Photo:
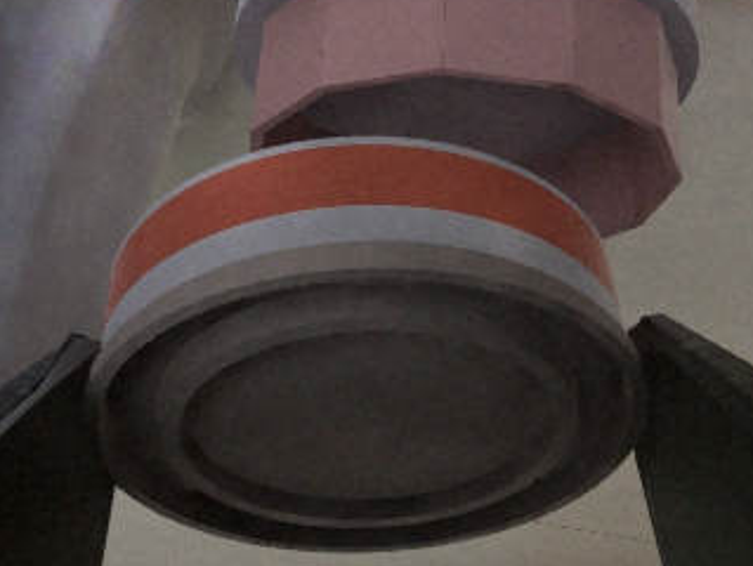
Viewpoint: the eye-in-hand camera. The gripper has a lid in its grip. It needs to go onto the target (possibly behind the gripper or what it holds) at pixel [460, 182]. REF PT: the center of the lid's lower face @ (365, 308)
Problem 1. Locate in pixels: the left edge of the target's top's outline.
(245, 170)
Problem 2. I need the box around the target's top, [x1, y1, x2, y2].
[247, 70, 679, 260]
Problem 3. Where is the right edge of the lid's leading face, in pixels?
(611, 301)
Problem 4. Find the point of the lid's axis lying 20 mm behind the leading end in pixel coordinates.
(371, 437)
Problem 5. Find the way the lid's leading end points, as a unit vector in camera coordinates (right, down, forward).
[-0.06, -0.77, 0.64]
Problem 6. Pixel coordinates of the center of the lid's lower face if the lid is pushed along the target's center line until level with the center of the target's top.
(373, 185)
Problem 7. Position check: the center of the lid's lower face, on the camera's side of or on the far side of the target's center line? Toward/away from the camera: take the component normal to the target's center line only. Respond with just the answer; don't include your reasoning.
far side
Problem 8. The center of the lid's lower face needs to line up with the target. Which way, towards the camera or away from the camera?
towards
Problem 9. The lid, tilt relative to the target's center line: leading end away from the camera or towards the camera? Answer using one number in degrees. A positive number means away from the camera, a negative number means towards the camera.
17
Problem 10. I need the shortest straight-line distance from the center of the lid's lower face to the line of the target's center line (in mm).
12.7 mm
